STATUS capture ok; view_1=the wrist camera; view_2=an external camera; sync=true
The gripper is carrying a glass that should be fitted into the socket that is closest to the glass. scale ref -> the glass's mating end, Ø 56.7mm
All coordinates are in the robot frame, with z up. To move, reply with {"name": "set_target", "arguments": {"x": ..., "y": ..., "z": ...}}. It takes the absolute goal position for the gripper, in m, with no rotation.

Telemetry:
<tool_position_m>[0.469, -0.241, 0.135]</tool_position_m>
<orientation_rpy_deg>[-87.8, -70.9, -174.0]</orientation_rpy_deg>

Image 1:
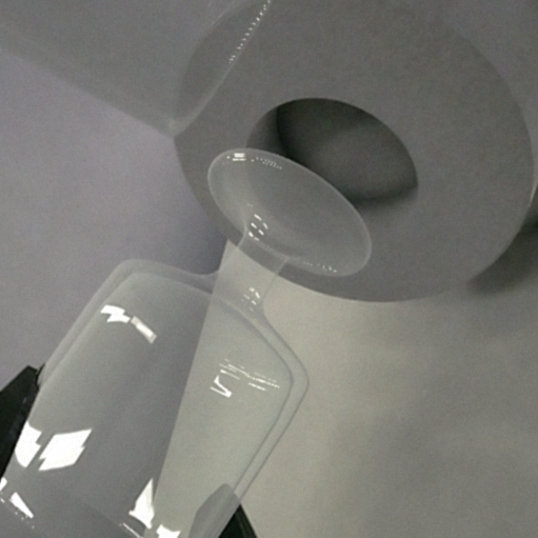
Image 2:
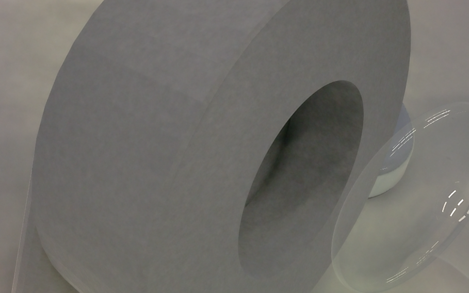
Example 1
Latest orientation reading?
[-87.8, -70.9, -174.0]
